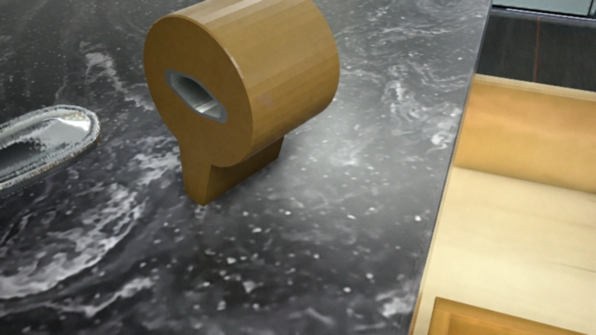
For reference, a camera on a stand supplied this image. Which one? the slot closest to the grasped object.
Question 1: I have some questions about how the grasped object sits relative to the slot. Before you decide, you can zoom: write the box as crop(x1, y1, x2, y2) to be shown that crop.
crop(0, 0, 290, 290)
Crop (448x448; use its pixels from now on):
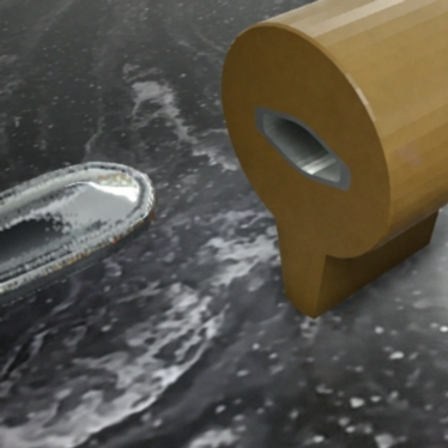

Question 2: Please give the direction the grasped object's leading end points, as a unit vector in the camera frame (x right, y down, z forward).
[0.67, -0.44, 0.60]

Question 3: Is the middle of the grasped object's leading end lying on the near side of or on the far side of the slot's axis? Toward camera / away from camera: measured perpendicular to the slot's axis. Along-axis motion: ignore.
far side

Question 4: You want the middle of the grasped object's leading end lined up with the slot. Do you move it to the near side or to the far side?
near side

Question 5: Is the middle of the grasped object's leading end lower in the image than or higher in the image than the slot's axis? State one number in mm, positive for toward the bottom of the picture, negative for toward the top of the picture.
-6.1

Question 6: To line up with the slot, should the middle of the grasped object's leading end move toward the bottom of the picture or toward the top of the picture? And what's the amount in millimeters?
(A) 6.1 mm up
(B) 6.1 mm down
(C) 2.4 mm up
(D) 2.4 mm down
B

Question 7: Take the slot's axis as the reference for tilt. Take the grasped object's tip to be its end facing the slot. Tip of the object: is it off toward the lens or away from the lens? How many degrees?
Toward the lens, 1.6°

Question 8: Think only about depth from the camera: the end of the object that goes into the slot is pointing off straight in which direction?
Toward the camera

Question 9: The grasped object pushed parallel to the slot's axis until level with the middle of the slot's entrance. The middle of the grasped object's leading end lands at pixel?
(283, 118)

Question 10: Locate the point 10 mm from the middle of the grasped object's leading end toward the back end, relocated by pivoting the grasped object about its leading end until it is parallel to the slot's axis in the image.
(94, 206)

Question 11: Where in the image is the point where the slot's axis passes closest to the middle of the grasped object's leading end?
(168, 213)

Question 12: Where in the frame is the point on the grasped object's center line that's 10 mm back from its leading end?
(93, 205)

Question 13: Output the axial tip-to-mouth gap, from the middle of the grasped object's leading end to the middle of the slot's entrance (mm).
29.2
